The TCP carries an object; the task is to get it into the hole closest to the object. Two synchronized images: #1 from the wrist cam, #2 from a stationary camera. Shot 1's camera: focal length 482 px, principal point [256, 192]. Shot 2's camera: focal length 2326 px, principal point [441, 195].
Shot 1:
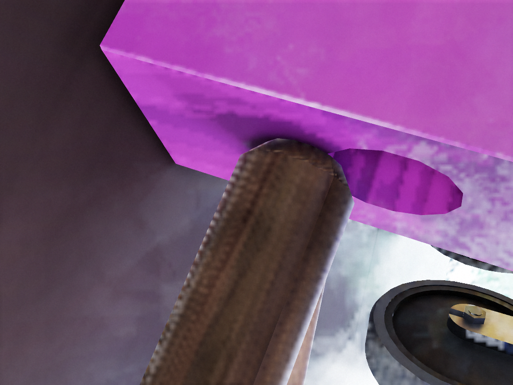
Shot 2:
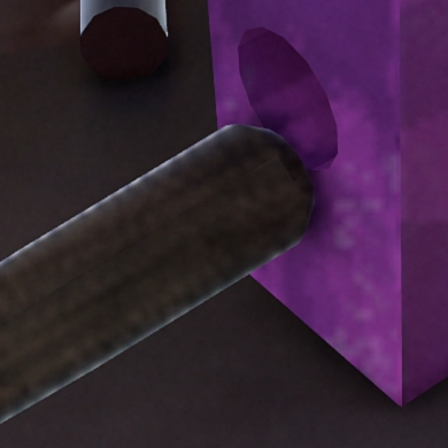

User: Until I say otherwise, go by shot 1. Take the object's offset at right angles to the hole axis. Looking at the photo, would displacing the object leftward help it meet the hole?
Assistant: No
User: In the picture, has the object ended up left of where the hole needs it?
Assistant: Yes
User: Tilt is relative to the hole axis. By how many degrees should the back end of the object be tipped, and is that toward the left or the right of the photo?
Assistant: 2°, toward the right.
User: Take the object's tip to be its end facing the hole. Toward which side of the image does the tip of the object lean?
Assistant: Right
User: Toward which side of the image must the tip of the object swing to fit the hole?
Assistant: Left
